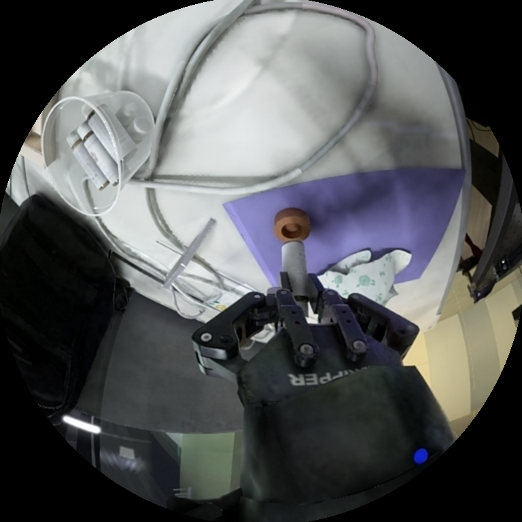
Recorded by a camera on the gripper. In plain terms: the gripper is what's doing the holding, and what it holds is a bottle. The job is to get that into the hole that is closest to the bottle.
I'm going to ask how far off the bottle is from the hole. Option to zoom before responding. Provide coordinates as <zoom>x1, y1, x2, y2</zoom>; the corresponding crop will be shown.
<zoom>230, 210, 360, 340</zoom>
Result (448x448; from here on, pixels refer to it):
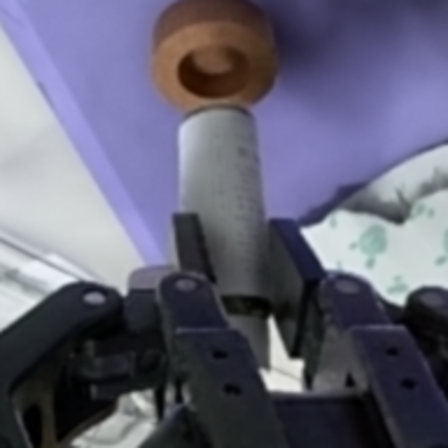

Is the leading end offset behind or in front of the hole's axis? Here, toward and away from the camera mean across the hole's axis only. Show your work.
Leading end at (218, 122), hole at (214, 72)
Gap along the axis ≈ 24.1 mm
Pushed straight in, it lands at (215, 68)
Its miss has a component of 4.5 px toward the viewer
Scale that way ≈ 2.22 px/mm
Offset = 4.5 / 2.22 = 2.0 mm
=> in front

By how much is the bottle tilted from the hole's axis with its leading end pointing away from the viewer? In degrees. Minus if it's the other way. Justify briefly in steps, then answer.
If it were straight, the bottle would be seen about 48° from end-on
It's seen about 56° from end-on
Its back end leans 56 - 48 = 8° away from the viewer, so its leading end points toward the viewer
=> -8

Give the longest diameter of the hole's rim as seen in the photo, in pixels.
76 px

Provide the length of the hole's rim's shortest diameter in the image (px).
56 px

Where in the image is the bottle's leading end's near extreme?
(217, 99)

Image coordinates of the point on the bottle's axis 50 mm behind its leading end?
(226, 280)

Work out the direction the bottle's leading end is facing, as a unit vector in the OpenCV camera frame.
[0.03, -0.88, 0.48]

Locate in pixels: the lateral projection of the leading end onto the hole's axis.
(217, 126)
